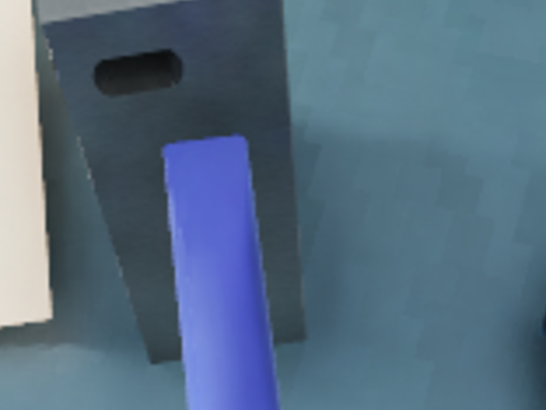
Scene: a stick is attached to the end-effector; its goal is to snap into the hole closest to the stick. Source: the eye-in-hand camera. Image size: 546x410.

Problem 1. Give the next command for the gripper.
Tilt the stick's back end 8° farther from the camera, pivoting on its leading end. Move the stick 5.6 mm left and 2.3 mm closer to the camera. Then slide it straight in.

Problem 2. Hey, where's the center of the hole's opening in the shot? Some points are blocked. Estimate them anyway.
(138, 73)

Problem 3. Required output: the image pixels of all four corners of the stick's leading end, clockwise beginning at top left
(162, 142), (245, 131), (245, 140), (163, 150)

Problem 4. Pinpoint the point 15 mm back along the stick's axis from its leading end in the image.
(218, 264)

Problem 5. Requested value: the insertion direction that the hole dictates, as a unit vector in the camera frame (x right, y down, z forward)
[-0.13, -0.94, 0.32]

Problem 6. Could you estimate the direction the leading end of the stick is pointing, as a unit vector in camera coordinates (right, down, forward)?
[-0.09, -0.89, 0.44]

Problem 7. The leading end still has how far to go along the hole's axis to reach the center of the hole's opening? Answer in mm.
7.3 mm

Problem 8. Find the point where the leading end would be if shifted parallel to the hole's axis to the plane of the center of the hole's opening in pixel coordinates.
(195, 79)

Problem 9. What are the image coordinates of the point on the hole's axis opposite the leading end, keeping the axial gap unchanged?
(146, 136)

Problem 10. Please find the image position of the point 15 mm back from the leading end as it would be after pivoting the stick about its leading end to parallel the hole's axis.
(223, 274)
